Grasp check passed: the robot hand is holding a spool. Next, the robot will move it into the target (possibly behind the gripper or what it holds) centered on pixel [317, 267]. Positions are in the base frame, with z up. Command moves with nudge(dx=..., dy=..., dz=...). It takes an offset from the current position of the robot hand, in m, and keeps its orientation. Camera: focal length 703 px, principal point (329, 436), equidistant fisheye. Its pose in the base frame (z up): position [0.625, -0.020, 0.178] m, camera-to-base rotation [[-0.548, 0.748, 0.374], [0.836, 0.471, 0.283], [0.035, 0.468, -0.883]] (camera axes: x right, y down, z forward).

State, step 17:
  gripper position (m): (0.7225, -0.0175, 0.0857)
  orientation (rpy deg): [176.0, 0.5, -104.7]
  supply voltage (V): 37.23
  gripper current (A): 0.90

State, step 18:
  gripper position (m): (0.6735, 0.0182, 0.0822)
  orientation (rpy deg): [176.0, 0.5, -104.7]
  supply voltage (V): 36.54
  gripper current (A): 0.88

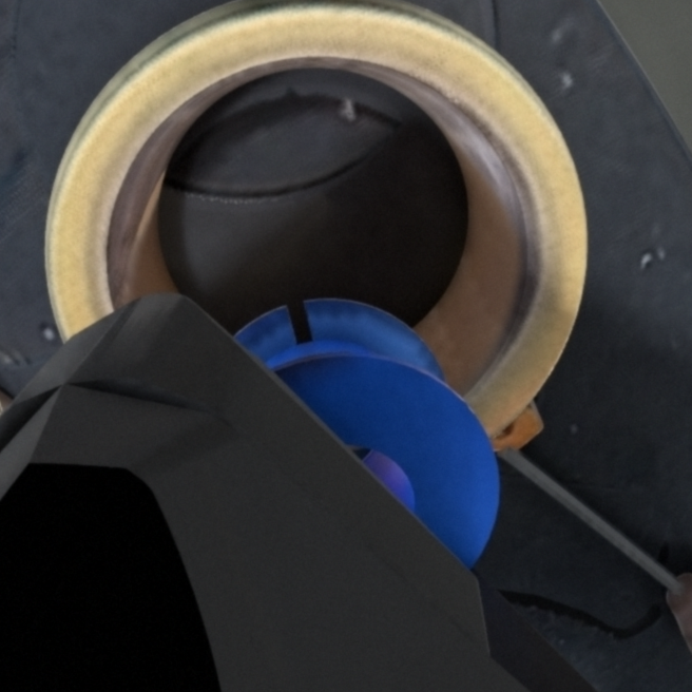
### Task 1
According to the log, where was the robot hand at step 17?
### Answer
(0.7225, -0.0175, 0.0857)
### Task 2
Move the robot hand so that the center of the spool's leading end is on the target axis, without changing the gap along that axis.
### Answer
nudge(dx=-0.0249, dy=-0.0178, dz=0.0000)
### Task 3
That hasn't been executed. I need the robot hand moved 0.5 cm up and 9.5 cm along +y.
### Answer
nudge(dx=0.0000, dy=0.0950, dz=0.0050)
